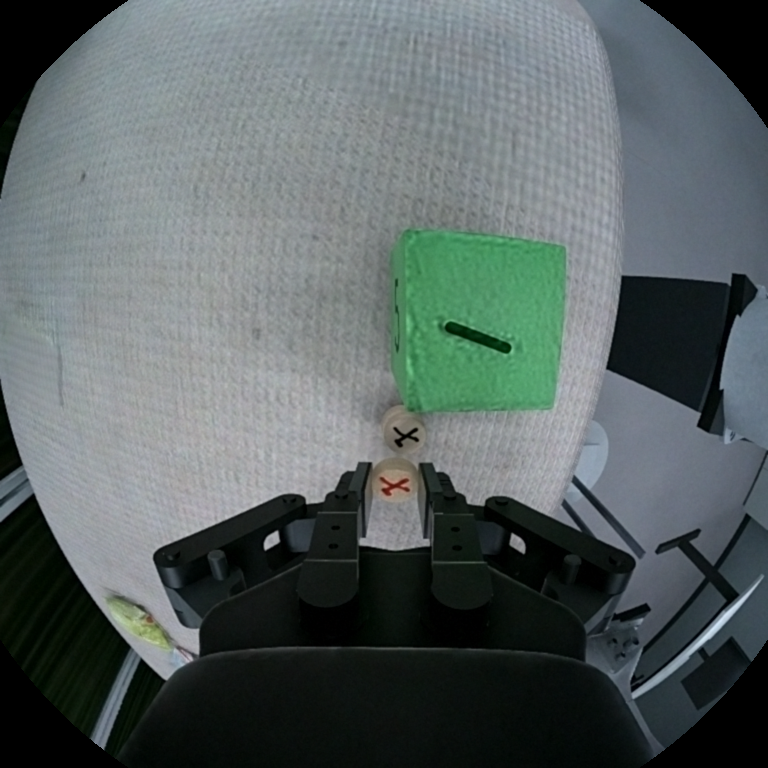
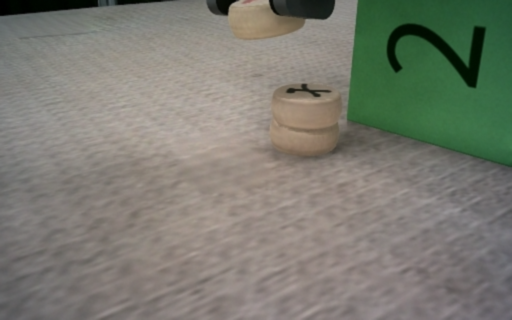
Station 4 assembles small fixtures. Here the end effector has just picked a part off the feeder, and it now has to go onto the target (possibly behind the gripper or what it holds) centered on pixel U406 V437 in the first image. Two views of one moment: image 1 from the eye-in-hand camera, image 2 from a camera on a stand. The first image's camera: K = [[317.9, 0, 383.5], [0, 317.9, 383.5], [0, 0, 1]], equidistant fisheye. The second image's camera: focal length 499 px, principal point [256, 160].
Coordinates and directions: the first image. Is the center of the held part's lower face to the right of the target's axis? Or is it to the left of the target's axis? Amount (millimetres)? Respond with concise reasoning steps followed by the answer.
Leading end at [395, 473], target at [406, 437]
Gap along the axis ≈ 20.8 mm
Pushed straight on, it lands at [392, 454]
Its miss has a component of 16.3 px left
Scale that way ≈ 1.77 px/mm
Offset = 16.3 / 1.77 = 9.2 mm
So: 9.2 mm left
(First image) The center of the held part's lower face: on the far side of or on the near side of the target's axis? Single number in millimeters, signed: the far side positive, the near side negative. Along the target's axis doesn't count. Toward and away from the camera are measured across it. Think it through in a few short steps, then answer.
The first image: leading end at [395, 473], target at [406, 437]
The second image: leading end at [269, 31], target at [307, 91]
Let g be the gap along the axis, d the offset away from the first image's camera, and s the offset to the right in the first image
s ≈ -9.3 mm
In the first image it looks 17.2 mm out along the axis: 0.46 g + 0.89 d + 0.05 s = 17.2
In the second image it looks 19.1 mm out along the axis: 0.96 g - 0.24 d - 0.14 s = 19.1
Solving: g = 20.8 mm, d = 9.1 mm
So: 9.1
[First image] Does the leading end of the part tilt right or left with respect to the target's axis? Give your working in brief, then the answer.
Leading end at [395, 473]
10 mm back along its center line: [395, 487]
If it were straight, that would be at [396, 484]
The difference has a component of 2.1 px left
At about 2.05 px/mm, that's 2.1 / 2.05 = 1.0 mm
Its tail end leans asin(1.0 / 10) = 6° that way, so its leading end points right
So: right
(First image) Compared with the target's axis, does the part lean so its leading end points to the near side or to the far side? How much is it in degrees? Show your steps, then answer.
Leading end at [395, 473]
10 mm back along its center line: [395, 487]
If it were straight, that would be at [396, 484]
The difference has a component of 1.9 px to the far side
At about 1.64 px/mm, that's 1.9 / 1.64 = 1.2 mm
Its tail end leans asin(1.2 / 10) = 7° that way, so its leading end points to the near side
So: 7° to the near side
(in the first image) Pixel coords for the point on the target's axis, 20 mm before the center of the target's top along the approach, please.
[410, 455]
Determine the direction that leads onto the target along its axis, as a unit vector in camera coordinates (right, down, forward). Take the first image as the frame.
[-0.04, -0.29, 0.96]
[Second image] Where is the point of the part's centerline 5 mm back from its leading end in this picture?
[267, 15]
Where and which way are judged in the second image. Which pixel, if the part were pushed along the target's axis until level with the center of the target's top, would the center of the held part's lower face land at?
[269, 93]
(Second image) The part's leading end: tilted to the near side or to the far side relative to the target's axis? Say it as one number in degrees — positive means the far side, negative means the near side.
2
